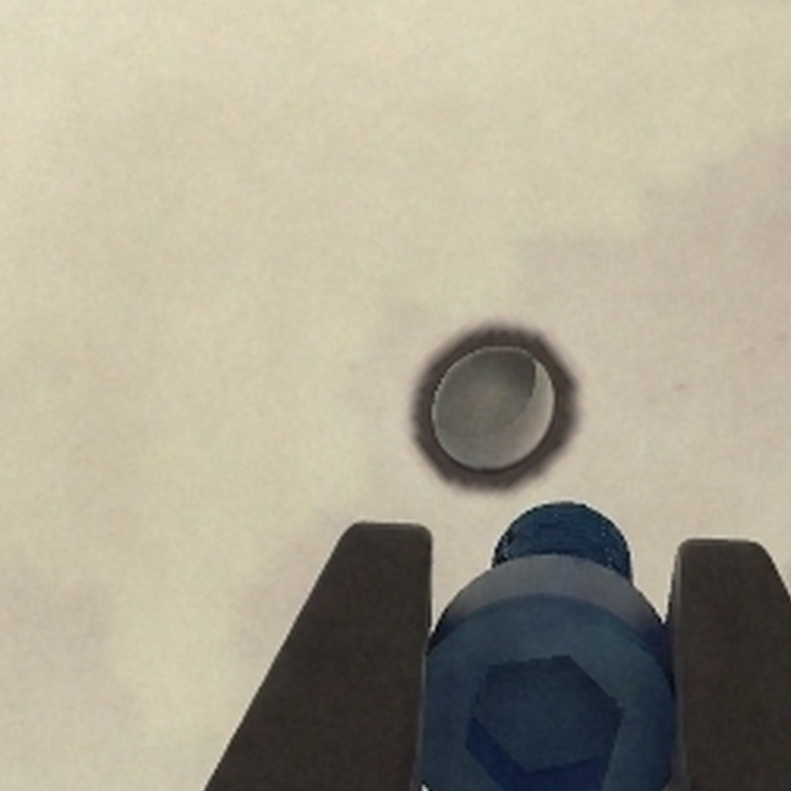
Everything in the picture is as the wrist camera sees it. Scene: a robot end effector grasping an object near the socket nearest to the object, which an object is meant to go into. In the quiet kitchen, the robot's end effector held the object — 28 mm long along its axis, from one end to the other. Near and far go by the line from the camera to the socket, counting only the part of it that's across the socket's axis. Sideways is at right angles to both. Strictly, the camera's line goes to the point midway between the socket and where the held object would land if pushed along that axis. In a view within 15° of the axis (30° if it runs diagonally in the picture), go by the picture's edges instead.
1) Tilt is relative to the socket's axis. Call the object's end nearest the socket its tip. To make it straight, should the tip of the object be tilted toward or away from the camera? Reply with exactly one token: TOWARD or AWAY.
TOWARD

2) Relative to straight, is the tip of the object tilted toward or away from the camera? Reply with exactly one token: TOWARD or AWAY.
AWAY

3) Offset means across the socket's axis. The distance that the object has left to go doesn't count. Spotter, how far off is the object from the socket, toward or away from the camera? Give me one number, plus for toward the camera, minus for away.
+2.6 mm

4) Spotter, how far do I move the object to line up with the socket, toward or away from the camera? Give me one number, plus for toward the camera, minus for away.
-2.6 mm

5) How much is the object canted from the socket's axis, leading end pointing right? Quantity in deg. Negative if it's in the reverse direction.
8

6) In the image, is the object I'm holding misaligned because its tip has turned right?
Yes

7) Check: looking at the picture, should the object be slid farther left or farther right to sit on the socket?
Farther right

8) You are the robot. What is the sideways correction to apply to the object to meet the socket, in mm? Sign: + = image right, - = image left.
+1.1 mm

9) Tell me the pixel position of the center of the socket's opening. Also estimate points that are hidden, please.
(494, 410)

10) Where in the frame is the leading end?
(562, 568)

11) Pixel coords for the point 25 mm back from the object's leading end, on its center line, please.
(548, 707)

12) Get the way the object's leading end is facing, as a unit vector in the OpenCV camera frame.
[0.08, -0.24, 0.97]

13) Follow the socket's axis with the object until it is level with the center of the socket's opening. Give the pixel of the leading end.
(465, 388)

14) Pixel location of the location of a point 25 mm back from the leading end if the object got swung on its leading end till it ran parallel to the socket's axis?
(648, 726)
